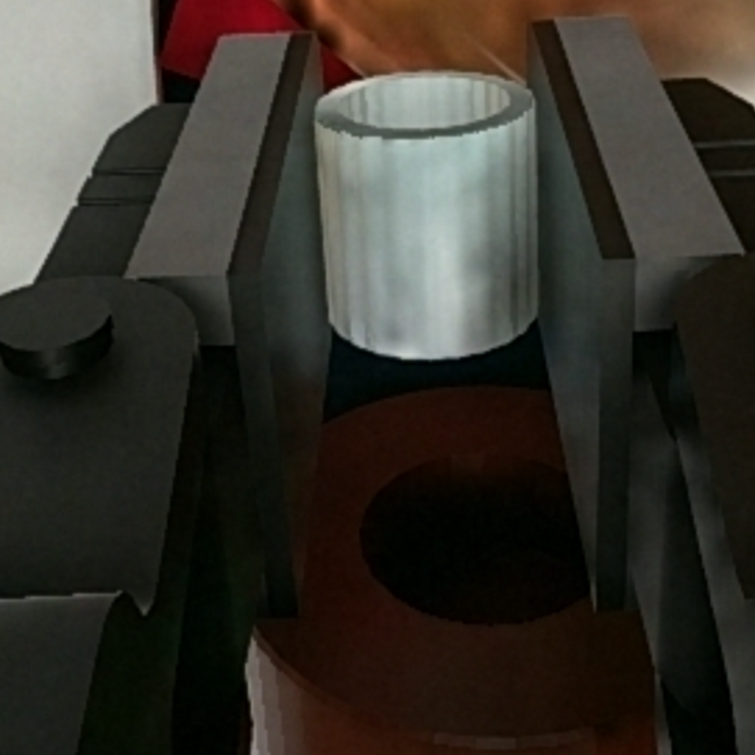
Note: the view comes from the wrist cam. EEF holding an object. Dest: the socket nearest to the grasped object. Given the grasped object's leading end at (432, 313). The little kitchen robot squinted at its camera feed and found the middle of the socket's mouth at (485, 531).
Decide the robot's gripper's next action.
Swing the object's tail end 5° toward the viewer, pivoting on its leading end. Move the object 3.7 mm to the right and 1.8 mm toward the viewer. Then slide it straight in.
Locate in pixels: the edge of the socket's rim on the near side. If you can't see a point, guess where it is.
(490, 625)
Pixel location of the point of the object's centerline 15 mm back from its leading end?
(424, 122)
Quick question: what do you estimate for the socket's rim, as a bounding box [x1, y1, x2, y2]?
[359, 452, 614, 625]
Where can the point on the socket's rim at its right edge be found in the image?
(614, 531)
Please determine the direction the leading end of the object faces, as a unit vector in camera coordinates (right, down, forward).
[0.06, 0.93, 0.36]
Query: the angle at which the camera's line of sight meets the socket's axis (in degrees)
49°
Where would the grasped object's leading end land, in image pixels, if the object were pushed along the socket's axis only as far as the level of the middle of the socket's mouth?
(438, 516)
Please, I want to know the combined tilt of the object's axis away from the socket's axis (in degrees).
5°
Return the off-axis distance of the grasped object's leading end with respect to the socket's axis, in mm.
4.2 mm
